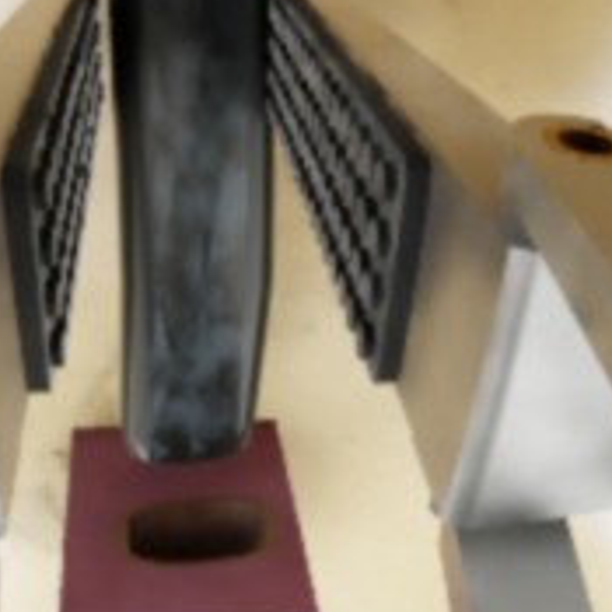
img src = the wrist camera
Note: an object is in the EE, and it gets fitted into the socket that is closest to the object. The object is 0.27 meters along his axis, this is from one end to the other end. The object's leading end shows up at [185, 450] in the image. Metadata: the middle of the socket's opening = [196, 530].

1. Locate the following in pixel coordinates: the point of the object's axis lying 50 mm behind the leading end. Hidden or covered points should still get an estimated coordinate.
[186, 223]
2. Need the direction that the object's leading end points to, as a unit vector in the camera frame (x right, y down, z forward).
[0.04, 0.88, 0.47]
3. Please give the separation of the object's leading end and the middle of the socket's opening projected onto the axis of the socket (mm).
10.3 mm
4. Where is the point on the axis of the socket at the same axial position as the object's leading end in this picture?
[197, 493]
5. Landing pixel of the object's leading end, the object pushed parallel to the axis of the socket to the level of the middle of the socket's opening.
[185, 487]
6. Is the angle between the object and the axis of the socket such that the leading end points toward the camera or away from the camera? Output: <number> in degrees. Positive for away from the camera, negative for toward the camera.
2
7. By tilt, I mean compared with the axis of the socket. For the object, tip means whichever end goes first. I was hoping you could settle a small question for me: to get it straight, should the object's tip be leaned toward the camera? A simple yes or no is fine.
Yes
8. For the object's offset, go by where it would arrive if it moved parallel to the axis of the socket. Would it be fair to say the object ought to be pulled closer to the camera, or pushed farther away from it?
pulled
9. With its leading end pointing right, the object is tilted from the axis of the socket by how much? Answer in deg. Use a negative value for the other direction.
0
